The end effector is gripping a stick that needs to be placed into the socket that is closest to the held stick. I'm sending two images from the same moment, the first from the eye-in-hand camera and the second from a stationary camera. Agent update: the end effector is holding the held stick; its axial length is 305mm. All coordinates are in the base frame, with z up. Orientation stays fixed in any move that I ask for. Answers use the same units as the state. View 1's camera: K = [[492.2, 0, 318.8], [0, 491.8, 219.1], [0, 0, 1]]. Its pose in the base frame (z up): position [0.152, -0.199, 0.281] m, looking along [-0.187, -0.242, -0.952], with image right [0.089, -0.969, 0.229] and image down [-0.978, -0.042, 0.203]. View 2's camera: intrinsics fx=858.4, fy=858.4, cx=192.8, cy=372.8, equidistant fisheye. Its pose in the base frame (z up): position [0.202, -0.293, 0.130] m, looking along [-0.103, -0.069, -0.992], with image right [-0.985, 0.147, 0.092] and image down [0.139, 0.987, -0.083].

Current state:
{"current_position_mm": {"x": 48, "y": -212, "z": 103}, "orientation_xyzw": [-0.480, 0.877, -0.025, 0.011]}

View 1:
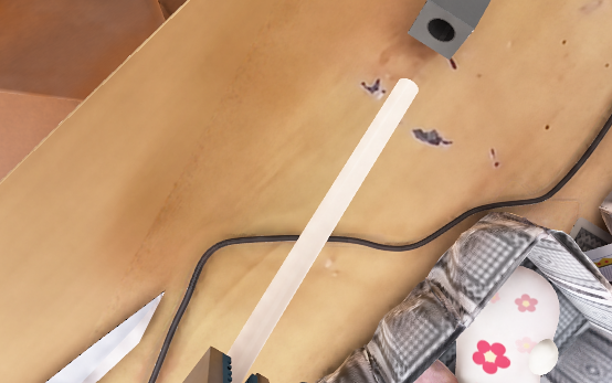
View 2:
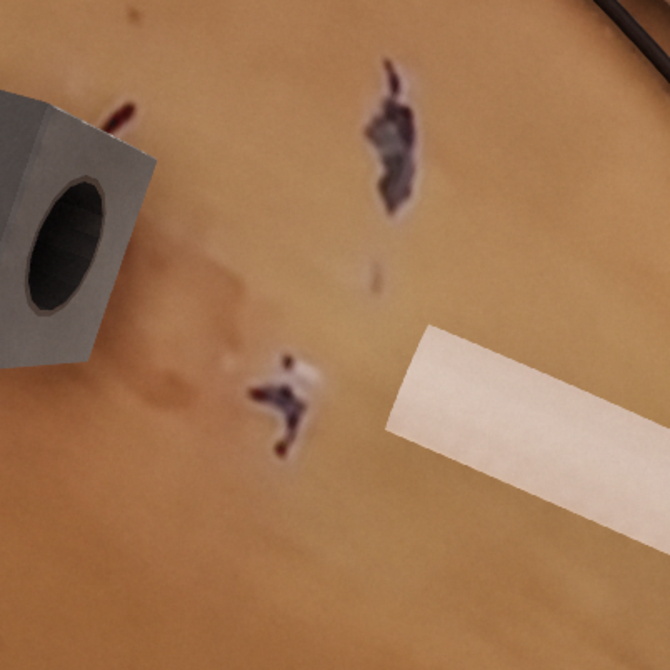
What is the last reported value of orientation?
[-0.480, 0.877, -0.025, 0.011]

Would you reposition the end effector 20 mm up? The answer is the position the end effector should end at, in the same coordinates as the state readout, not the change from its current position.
{"x": 48, "y": -212, "z": 123}

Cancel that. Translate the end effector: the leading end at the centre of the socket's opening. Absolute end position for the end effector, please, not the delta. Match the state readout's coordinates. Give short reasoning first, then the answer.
Now at {"x": 48, "y": -212, "z": 103}
Move by {"x": 30, "y": -19, "z": -12}
x: 48 + 30 = 78
y: -212 - 19 = -231
z: 103 - 12 = 91
Answer: {"x": 78, "y": -231, "z": 91}
